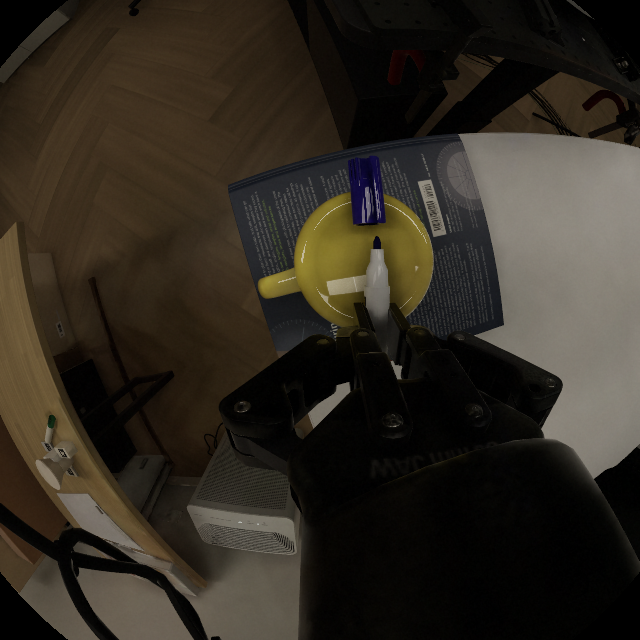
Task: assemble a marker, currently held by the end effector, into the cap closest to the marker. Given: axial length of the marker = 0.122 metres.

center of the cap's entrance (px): (366, 224)
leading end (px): (377, 235)
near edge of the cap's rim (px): (366, 223)
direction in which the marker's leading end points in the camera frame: [-0.02, -0.97, -0.25]

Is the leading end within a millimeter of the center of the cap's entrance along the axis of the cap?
no
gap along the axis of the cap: 6.7 mm
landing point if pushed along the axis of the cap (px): (376, 224)
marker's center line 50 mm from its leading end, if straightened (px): (380, 322)

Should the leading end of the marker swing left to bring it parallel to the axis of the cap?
yes

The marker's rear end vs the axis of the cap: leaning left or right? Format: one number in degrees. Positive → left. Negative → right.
3

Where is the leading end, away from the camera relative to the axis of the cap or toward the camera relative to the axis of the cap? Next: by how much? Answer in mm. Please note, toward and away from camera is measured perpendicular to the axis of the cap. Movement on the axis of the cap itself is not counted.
Hard to tell from this view: somewhere between 5.0 mm toward and 22.0 mm away. A closer look or another angle would help.
